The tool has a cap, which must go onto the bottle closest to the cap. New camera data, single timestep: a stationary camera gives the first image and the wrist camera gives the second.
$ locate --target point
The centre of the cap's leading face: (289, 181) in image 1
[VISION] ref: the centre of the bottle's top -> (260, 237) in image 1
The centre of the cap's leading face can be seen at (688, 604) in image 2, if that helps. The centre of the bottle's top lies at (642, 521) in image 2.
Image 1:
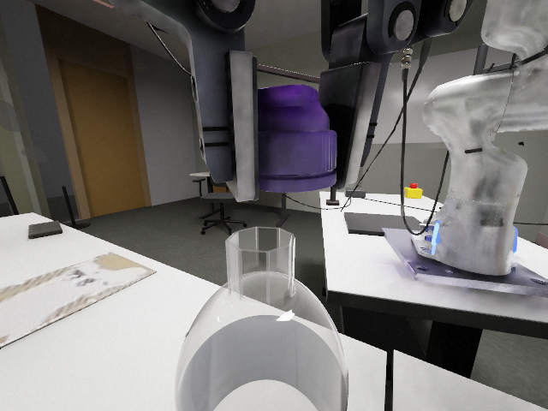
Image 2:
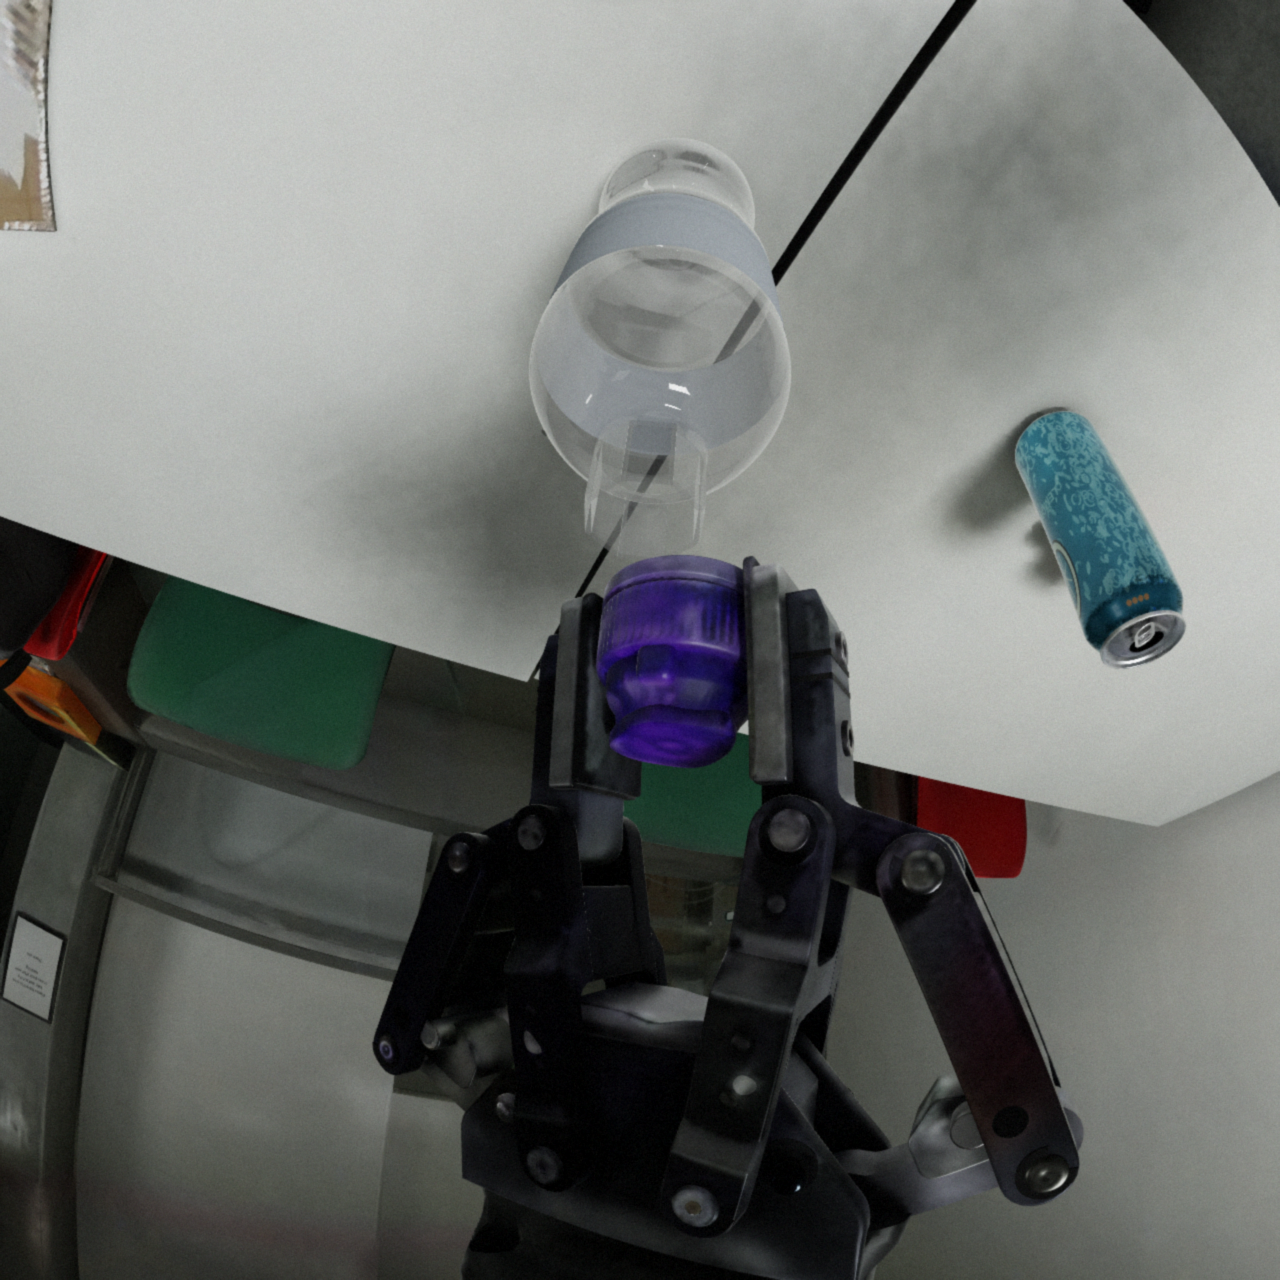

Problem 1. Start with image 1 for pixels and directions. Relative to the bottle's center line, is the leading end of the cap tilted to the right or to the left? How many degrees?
2.4° right
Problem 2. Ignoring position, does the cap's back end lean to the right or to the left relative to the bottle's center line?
left
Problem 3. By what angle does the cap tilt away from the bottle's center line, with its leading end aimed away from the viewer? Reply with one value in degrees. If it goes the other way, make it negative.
5.2
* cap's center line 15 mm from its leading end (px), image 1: (288, 137)
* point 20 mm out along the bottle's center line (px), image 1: (260, 185)
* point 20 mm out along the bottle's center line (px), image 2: (634, 596)
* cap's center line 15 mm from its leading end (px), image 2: (682, 675)
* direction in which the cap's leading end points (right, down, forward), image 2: [0.11, -0.88, 0.46]
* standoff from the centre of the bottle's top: 22 mm
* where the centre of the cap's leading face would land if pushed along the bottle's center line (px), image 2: (691, 522)
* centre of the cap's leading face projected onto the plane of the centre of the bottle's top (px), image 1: (288, 237)
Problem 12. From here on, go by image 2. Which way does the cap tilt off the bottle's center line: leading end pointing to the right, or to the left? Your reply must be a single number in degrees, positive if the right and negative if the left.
1.7
